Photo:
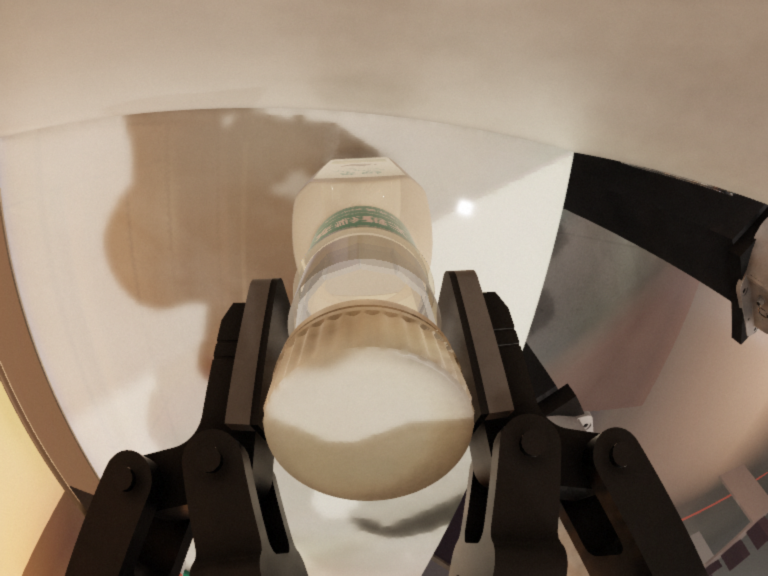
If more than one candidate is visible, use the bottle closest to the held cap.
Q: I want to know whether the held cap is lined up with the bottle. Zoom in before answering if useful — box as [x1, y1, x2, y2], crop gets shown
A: [200, 190, 530, 520]
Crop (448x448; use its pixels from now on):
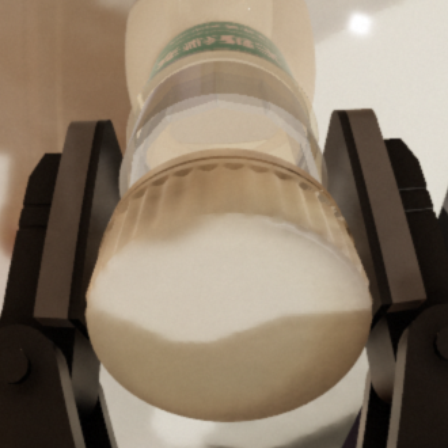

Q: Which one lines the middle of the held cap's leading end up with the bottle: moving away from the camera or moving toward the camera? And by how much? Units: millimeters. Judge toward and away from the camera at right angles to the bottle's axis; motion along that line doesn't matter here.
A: Toward, 5.9 mm

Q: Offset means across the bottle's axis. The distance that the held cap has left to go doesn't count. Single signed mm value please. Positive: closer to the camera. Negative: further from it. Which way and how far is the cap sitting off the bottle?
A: -5.9

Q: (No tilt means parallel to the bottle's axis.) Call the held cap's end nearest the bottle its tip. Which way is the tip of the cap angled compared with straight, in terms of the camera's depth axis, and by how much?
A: Away from the camera, 5°

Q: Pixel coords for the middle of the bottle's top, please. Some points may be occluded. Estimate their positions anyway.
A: (224, 190)

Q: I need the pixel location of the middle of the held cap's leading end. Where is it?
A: (227, 261)

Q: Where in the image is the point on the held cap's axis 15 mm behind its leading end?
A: (229, 320)

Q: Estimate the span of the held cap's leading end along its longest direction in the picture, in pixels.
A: 243 px

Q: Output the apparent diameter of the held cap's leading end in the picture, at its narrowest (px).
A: 201 px

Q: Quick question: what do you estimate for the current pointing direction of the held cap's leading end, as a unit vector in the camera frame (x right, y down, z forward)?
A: [-0.06, -0.33, 0.94]

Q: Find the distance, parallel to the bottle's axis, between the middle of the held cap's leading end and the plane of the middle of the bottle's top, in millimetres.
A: 13.4 mm

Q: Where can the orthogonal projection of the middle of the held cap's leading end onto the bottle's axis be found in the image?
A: (225, 233)

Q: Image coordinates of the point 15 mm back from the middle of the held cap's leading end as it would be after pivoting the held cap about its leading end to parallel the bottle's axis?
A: (230, 327)

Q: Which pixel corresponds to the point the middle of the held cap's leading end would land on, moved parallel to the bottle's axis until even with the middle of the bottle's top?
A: (226, 217)
